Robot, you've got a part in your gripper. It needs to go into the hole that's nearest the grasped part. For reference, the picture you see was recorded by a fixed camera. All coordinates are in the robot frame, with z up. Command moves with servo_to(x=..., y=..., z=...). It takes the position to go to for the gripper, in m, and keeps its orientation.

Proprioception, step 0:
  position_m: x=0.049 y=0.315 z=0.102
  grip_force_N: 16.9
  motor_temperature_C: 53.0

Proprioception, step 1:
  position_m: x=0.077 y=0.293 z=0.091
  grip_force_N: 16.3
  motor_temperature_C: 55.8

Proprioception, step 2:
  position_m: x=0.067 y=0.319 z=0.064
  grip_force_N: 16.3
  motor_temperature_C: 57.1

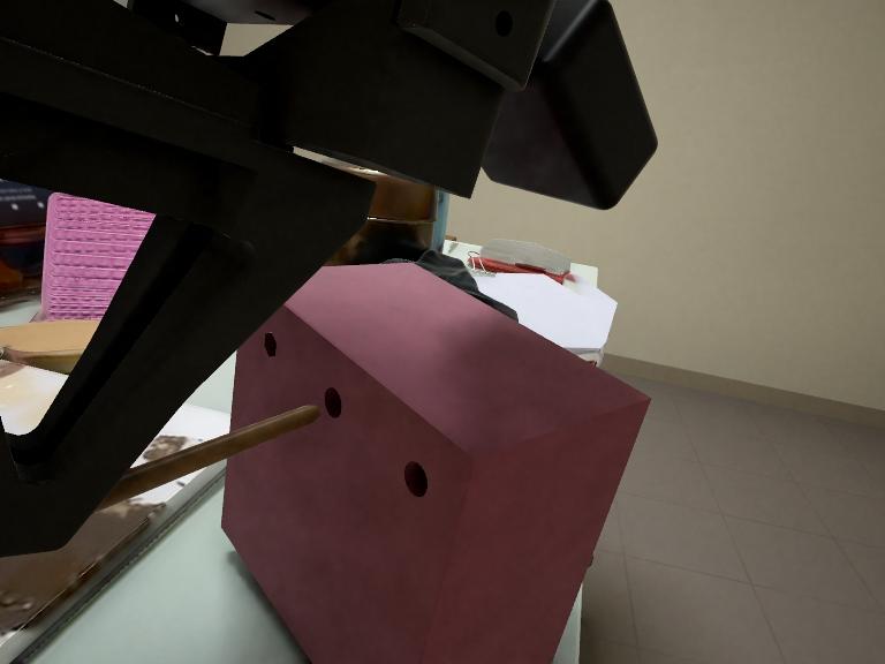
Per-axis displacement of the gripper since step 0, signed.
x=0.018 y=0.004 z=-0.038
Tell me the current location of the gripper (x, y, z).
x=0.067 y=0.319 z=0.064
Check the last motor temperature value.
57.1 C
